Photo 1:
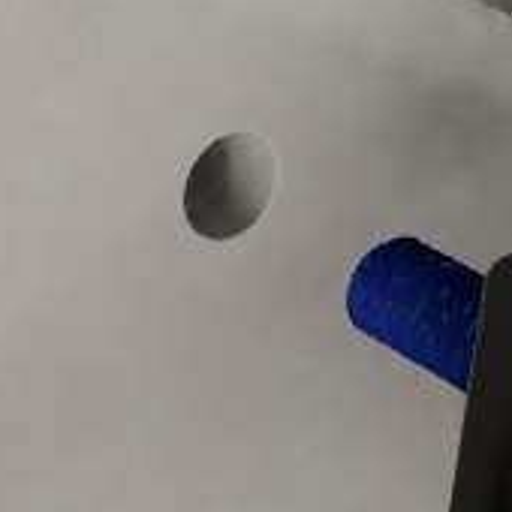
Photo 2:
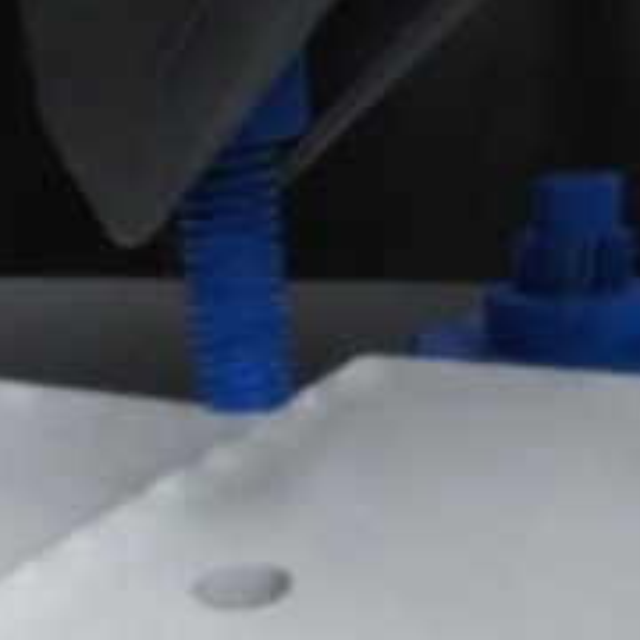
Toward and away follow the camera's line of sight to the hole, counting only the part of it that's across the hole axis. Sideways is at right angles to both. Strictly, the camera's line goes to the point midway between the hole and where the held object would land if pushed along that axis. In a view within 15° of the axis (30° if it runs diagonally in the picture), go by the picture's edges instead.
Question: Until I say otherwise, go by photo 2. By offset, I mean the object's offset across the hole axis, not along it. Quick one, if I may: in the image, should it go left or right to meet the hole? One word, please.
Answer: left
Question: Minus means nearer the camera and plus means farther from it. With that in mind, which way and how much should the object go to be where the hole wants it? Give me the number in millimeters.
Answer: -0.8 mm
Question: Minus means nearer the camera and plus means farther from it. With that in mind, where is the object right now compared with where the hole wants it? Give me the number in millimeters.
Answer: +0.8 mm
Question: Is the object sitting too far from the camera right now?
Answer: Yes
